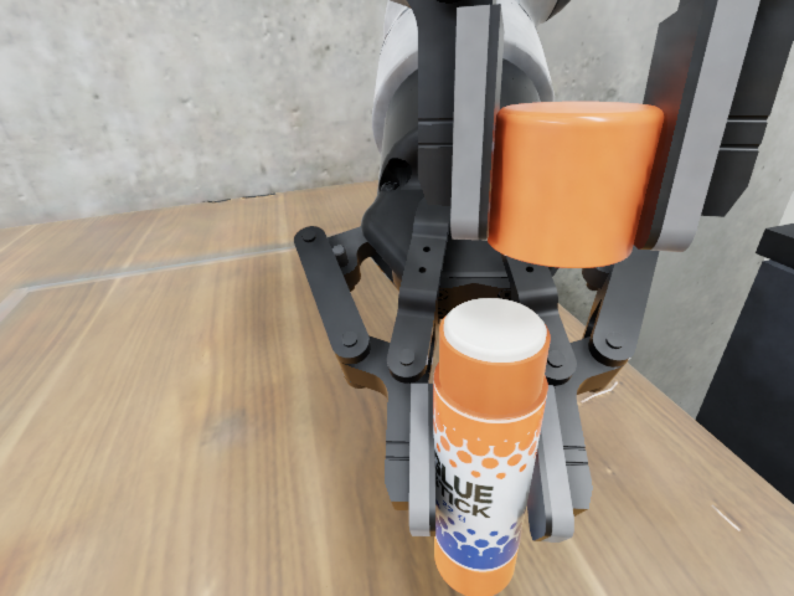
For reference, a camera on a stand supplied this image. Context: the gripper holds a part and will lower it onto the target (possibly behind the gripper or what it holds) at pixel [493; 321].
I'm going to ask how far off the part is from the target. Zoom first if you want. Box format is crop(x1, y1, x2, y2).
crop(340, 0, 790, 450)
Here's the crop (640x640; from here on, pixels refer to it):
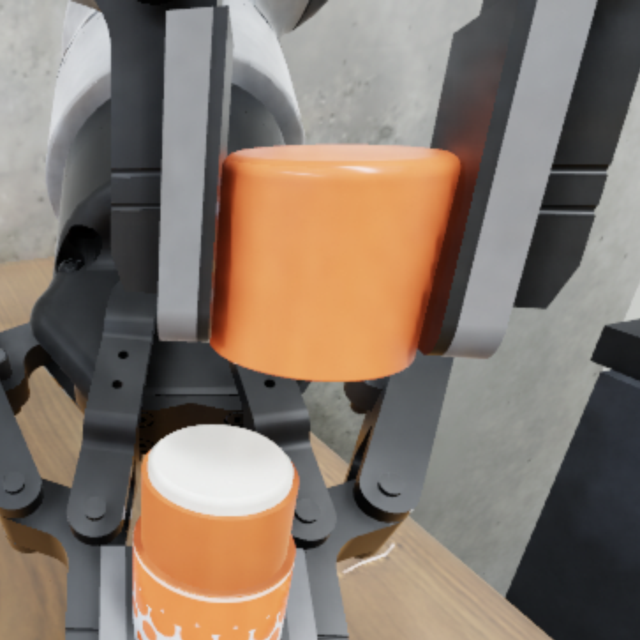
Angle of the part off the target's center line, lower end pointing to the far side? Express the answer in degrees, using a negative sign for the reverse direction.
-3
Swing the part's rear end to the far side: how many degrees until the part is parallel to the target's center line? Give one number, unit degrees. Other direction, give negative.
-3
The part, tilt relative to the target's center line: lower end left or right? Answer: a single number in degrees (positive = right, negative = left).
-1
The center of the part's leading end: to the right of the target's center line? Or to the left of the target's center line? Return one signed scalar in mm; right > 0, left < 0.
+10.8
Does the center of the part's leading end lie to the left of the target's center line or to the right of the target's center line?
Right
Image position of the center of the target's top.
(218, 457)
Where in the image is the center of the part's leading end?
(306, 342)
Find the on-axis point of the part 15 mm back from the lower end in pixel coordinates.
(323, 233)
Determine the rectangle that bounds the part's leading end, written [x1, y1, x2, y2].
[208, 312, 414, 382]
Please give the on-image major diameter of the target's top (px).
146
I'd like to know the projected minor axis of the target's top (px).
79
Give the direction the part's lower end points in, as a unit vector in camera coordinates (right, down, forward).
[0.03, 0.88, 0.47]
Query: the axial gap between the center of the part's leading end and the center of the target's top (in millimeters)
19.5
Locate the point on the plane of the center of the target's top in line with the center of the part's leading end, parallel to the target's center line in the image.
(289, 457)
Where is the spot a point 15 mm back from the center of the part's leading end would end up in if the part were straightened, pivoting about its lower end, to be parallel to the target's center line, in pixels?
(322, 234)
